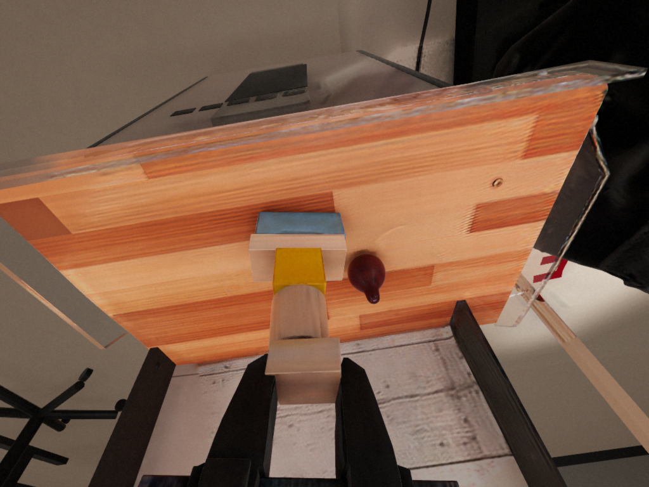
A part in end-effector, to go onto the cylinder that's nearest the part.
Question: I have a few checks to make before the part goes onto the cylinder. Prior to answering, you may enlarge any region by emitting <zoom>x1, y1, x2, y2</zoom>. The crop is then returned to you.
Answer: <zoom>220, 310, 360, 450</zoom>
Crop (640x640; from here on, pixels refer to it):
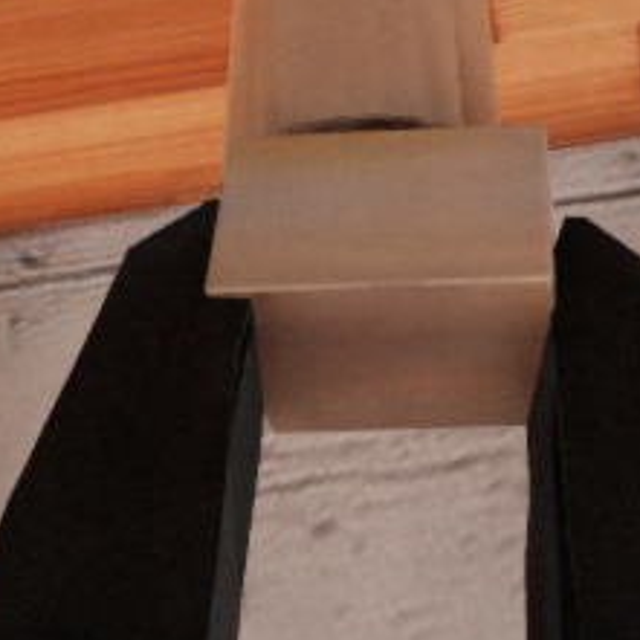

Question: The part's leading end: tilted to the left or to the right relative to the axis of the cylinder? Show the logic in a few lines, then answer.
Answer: Leading end at (406, 210)
10 mm back along its center line: (401, 312)
If it were straight, that would be at (411, 312)
The difference has a component of 9.3 px to the left
At about 10.72 px/mm, that's 9.3 / 10.72 = 0.9 mm
Its tail end leans asin(0.9 / 10) = 5° that way, so its leading end points to the right
Answer: right

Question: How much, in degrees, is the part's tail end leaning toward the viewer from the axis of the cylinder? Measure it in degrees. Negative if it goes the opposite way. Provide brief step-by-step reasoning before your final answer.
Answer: Leading end at (406, 210)
10 mm back along its center line: (401, 312)
If it were straight, that would be at (411, 312)
The difference has a component of 0.3 px toward the viewer
At about 4.89 px/mm, that's 0.3 / 4.89 = 0.1 mm
Its tail end leans asin(0.1 / 10) = 1° that way, so its leading end points away from the viewer
Answer: +1

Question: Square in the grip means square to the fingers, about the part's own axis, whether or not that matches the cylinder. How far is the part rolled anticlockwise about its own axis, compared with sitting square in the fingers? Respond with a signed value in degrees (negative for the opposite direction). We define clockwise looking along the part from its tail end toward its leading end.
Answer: +9

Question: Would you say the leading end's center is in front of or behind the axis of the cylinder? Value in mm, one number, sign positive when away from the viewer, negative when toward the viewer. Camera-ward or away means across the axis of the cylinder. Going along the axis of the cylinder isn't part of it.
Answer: -1.6

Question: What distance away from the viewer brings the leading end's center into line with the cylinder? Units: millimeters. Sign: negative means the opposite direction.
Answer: +1.6

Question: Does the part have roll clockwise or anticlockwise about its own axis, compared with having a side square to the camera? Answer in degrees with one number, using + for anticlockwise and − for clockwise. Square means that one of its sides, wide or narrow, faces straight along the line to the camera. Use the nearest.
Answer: +9

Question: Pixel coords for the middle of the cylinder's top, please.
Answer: (364, 198)

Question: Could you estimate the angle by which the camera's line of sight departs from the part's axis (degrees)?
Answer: 62°

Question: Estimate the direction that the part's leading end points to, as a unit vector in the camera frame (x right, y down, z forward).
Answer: [0.00, -0.63, 0.78]

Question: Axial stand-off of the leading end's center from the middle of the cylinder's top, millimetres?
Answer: 2.4 mm

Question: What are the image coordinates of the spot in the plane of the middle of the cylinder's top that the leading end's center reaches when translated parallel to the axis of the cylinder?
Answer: (405, 187)
